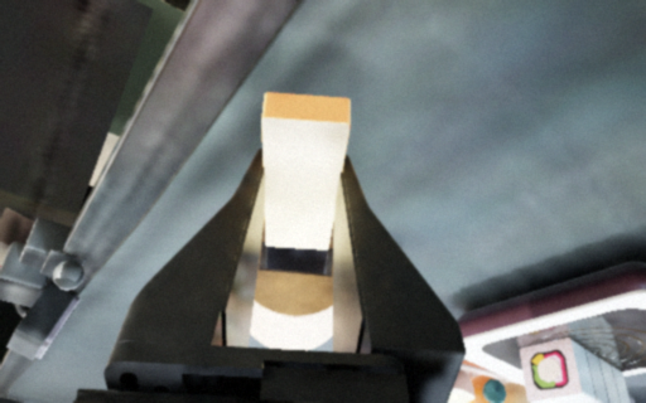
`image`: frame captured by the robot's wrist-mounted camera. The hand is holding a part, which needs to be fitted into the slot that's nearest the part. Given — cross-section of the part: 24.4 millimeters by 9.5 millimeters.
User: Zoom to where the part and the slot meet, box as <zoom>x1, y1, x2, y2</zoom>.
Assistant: <zoom>110, 30, 390, 310</zoom>
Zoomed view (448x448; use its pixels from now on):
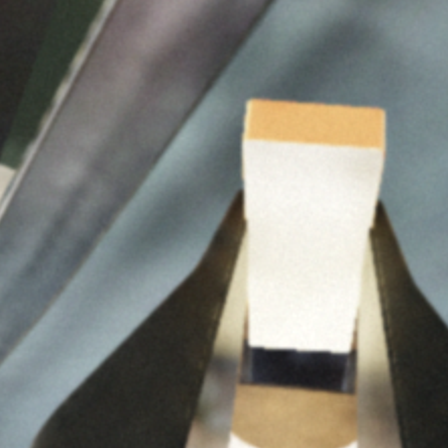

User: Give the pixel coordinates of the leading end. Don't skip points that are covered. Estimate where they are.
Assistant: (300, 332)

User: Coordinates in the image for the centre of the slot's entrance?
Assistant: (298, 366)

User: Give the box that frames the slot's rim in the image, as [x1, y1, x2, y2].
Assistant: [247, 343, 349, 390]

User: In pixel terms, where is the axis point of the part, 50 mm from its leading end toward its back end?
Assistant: (309, 210)

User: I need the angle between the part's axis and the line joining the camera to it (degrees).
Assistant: 29°

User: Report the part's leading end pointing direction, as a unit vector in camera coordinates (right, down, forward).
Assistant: [-0.07, 0.54, 0.84]

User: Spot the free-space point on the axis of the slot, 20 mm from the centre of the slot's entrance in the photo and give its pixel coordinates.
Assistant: (302, 328)

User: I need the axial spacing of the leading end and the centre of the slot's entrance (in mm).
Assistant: 25.4 mm

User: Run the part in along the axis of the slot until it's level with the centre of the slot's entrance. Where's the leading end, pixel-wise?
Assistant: (296, 380)

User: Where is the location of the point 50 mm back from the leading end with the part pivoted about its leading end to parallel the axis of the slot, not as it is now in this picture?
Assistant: (312, 204)

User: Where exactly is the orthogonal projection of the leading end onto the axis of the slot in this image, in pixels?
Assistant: (303, 317)

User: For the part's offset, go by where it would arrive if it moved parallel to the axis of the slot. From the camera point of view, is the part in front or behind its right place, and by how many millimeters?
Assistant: In front, 4.3 mm

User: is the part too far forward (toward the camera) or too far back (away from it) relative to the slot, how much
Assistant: too far forward, 4.3 mm

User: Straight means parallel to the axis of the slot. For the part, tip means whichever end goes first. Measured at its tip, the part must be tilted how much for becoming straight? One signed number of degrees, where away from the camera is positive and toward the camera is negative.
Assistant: -2°

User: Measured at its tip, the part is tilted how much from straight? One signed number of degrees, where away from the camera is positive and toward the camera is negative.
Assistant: +2°
